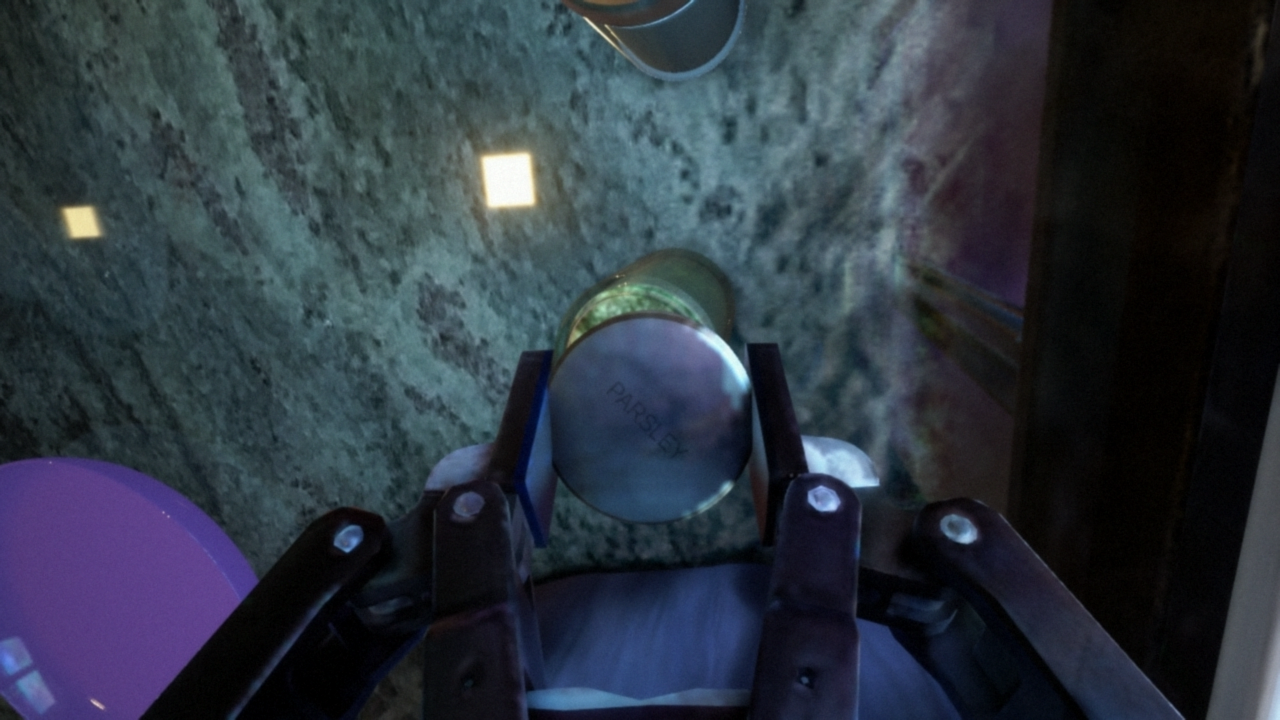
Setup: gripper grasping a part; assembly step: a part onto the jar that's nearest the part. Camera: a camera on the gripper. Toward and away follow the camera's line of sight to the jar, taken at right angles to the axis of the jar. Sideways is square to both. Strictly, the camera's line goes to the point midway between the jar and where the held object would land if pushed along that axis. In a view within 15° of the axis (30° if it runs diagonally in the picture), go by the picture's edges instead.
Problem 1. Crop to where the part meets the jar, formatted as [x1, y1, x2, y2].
[500, 200, 830, 530]
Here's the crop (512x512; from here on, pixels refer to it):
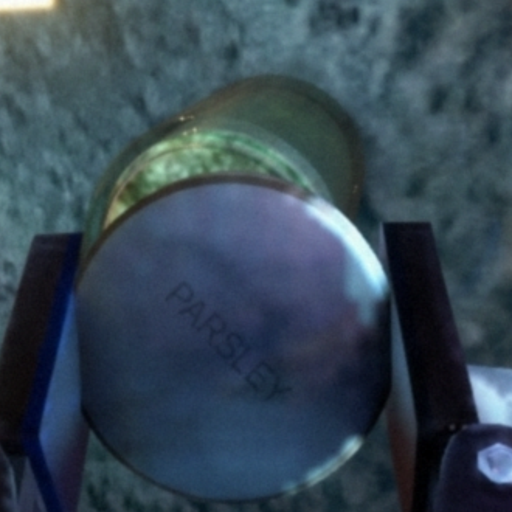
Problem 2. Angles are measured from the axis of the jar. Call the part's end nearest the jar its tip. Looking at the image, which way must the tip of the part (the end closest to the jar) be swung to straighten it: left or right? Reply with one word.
right
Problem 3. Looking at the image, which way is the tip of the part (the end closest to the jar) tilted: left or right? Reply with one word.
left
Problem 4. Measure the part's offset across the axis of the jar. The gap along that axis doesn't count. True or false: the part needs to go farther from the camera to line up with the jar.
False
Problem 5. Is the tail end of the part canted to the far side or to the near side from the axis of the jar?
Near side
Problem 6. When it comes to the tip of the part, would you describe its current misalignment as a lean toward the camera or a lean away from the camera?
Away
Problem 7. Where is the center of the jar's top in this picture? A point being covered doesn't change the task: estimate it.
(203, 260)
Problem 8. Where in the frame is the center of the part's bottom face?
(232, 325)
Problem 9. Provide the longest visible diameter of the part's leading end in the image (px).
310
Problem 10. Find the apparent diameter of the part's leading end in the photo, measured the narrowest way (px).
302
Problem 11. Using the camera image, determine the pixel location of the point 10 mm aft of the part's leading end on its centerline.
(230, 339)
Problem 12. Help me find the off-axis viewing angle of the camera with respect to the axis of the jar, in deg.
20
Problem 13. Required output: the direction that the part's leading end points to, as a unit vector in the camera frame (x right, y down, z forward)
[0.05, -0.11, 0.99]
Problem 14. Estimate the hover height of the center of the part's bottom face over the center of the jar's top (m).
0.0131
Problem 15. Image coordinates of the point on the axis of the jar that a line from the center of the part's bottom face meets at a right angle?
(184, 286)
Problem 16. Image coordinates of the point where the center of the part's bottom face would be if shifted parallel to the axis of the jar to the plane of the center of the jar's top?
(247, 296)
